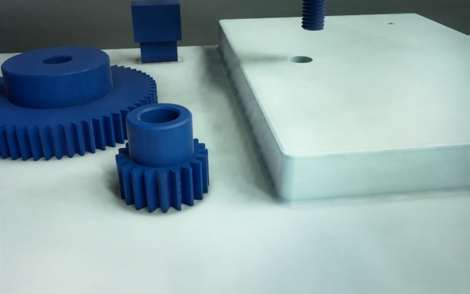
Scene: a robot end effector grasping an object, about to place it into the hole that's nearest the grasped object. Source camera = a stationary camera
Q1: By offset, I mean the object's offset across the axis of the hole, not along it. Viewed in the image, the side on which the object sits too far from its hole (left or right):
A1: Right
